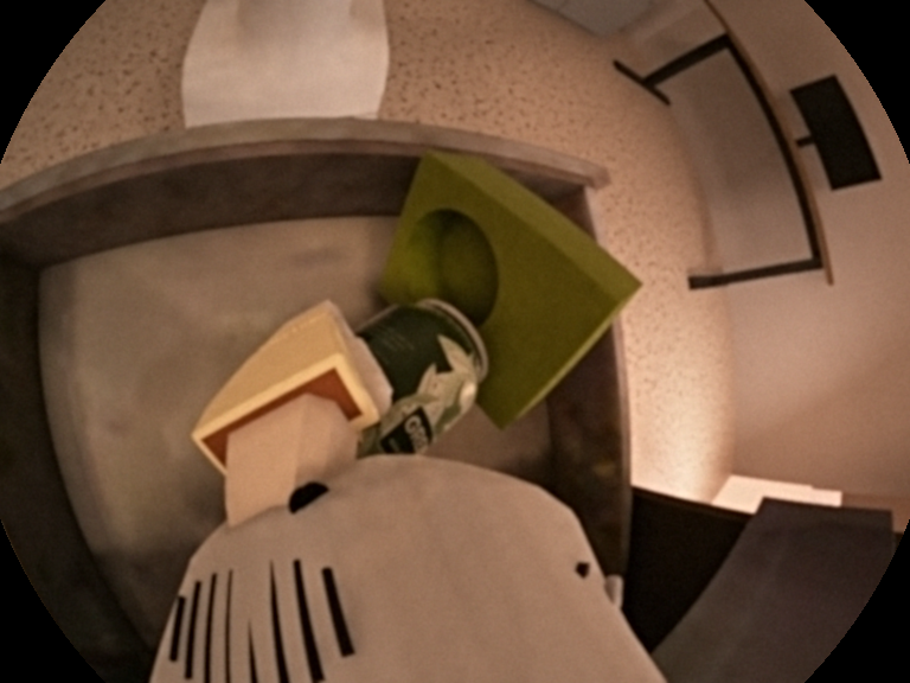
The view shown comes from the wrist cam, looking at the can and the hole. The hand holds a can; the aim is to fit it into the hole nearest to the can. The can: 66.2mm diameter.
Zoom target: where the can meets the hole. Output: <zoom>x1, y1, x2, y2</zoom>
<zoom>290, 50, 740, 500</zoom>
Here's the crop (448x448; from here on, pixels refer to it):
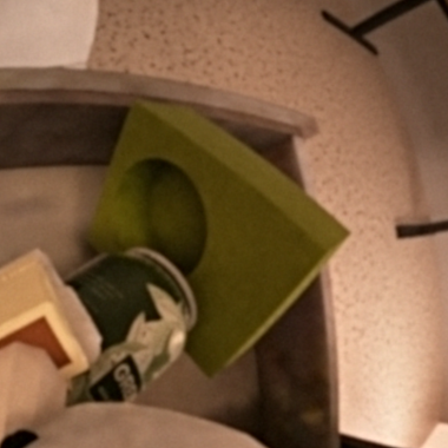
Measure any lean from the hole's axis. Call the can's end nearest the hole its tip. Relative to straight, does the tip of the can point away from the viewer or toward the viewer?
toward
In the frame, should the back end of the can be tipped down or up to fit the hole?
up
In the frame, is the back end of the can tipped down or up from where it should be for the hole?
down
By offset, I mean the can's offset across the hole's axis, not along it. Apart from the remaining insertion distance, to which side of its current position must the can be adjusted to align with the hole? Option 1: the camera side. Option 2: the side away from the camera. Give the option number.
1
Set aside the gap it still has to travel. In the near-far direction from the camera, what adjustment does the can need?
Move it nearer the camera.
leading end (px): (156, 291)
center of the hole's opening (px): (154, 221)
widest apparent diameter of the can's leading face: 99 px
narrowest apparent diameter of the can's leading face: 54 px
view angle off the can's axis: 57 deg
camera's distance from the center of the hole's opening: 18.3 cm
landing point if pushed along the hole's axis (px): (166, 287)
